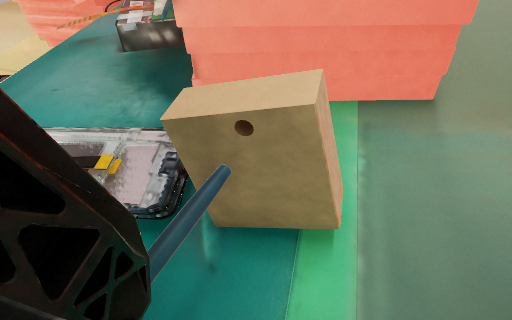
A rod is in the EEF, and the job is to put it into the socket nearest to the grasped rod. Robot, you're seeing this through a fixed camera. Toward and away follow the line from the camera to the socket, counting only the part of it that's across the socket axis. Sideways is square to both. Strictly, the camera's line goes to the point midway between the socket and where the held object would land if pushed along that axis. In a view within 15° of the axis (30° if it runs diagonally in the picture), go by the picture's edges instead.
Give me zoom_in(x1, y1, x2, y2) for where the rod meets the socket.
zoom_in(150, 90, 290, 230)
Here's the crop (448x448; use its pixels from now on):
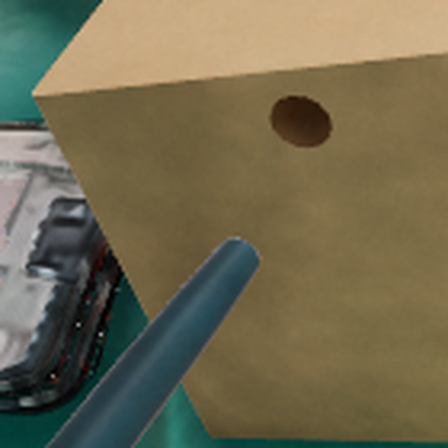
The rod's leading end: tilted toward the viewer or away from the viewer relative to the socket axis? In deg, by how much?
toward, 6°
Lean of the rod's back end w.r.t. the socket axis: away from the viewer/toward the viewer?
away
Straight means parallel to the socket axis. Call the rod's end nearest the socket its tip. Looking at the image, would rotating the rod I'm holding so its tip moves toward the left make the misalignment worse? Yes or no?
No
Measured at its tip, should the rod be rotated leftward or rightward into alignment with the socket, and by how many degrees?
Leftward, 11°
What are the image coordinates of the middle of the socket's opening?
[300, 122]
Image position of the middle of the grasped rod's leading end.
[244, 249]
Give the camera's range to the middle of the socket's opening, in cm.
14.8 cm
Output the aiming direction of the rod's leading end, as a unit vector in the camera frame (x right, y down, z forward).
[0.45, -0.63, 0.64]
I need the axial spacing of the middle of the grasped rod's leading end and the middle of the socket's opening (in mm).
25 mm
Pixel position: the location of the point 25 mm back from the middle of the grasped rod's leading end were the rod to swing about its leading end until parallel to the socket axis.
[168, 417]
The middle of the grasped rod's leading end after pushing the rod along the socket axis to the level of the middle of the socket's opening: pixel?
[302, 123]
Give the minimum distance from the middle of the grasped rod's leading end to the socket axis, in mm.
0 mm
